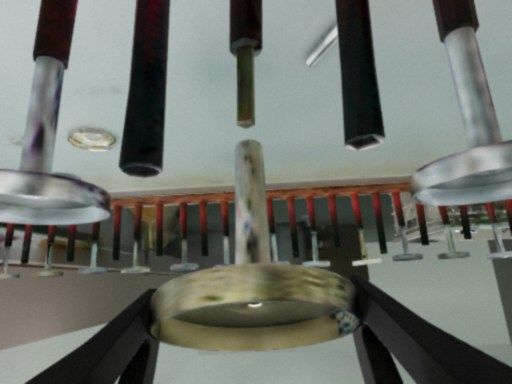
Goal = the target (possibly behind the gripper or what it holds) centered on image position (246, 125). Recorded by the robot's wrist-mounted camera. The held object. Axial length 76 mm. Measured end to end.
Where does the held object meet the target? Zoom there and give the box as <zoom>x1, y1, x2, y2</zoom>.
<zoom>190, 80, 320, 210</zoom>
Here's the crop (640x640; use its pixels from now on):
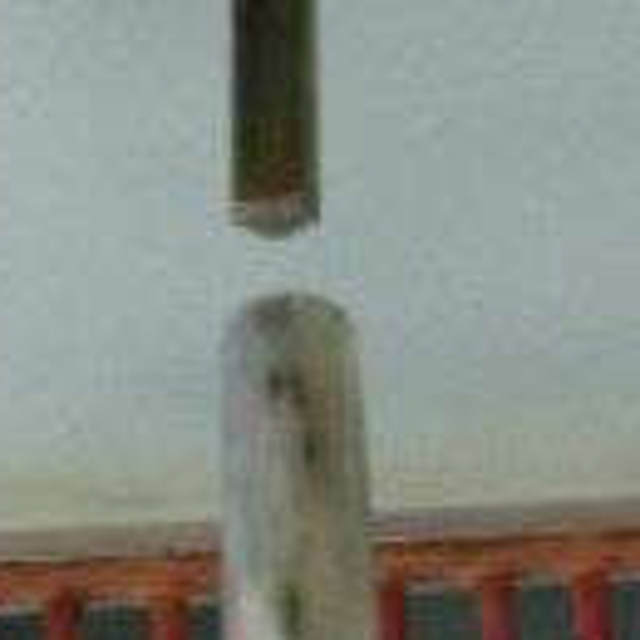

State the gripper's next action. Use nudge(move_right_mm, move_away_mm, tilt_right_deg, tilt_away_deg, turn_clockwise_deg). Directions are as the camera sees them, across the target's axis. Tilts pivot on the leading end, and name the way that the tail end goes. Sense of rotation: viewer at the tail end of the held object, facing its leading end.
nudge(-0.8, 0.3, 0, 20, 0)

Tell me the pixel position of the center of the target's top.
(276, 221)

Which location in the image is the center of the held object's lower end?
(290, 340)

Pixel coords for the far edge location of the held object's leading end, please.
(291, 386)

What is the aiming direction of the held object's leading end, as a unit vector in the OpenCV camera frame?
[-0.04, -0.82, 0.57]

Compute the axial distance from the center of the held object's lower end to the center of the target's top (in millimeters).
11.9 mm

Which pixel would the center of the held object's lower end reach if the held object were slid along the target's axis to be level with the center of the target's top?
(285, 219)

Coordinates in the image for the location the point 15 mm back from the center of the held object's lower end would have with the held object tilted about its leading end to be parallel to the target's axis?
(296, 500)
